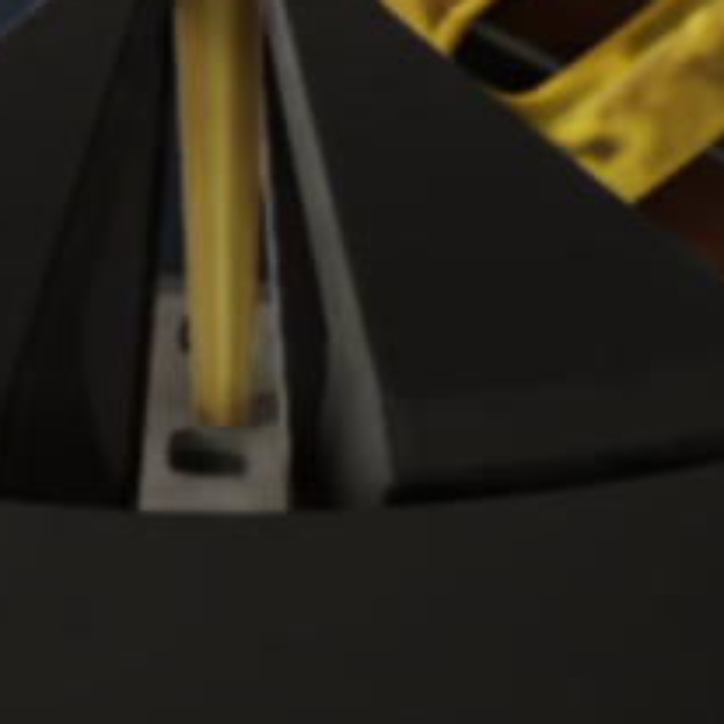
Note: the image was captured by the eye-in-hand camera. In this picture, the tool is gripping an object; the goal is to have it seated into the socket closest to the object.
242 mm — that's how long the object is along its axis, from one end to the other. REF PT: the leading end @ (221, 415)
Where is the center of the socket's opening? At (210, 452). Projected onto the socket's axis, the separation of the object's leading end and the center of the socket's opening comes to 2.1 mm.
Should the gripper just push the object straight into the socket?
No. Swing the object's back end 6° right and 3° away from the camera, pivoting on its leading end. Move the object 7.3 mm towards the camera. Then guide it straight in.

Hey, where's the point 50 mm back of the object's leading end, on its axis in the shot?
(220, 285)

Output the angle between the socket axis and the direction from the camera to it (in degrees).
25°

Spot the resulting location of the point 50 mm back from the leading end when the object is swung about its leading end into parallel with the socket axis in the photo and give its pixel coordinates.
(255, 276)

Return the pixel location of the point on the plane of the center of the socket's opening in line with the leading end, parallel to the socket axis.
(220, 419)

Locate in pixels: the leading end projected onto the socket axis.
(211, 447)
